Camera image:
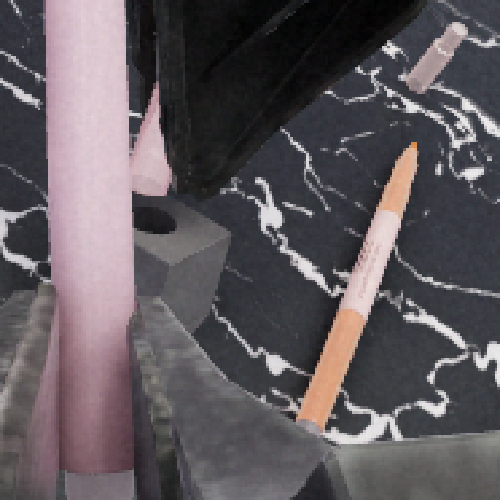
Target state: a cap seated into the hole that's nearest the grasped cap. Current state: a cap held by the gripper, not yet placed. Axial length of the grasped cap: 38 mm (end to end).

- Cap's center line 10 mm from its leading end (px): [156, 151]
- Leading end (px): [144, 185]
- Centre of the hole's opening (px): [151, 220]
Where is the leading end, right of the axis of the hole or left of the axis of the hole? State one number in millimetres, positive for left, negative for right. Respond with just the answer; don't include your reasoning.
3.7
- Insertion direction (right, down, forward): [-0.18, 0.86, 0.48]
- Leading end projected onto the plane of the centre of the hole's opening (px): [139, 208]
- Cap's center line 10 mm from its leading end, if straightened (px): [152, 151]
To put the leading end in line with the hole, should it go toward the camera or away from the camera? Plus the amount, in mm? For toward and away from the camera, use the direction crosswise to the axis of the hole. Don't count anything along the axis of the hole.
4.8 mm toward
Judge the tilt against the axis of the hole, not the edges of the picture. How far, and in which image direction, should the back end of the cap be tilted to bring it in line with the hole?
6° to the left
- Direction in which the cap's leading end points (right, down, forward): [-0.30, 0.85, 0.43]
